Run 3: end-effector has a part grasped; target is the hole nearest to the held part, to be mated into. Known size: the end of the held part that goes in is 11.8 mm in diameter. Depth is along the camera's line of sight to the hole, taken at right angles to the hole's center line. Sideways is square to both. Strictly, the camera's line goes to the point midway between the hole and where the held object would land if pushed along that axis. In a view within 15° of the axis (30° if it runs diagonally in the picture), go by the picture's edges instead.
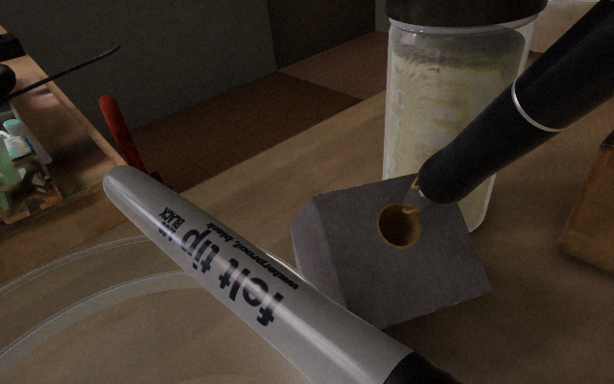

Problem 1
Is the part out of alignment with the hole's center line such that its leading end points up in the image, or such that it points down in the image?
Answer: Down
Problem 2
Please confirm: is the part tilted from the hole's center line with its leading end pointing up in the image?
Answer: No
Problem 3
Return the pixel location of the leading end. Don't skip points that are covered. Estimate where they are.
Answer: (405, 209)
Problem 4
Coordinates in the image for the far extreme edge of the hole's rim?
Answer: (414, 215)
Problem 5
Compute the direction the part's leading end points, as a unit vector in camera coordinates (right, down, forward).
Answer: [-0.19, 0.37, 0.91]
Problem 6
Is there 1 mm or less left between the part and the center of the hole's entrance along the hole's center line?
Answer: No
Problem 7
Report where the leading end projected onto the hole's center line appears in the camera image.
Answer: (411, 218)
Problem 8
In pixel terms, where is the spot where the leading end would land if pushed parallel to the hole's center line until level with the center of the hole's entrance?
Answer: (393, 217)
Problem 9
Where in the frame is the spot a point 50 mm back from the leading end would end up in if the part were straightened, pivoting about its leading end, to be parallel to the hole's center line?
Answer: (542, 125)
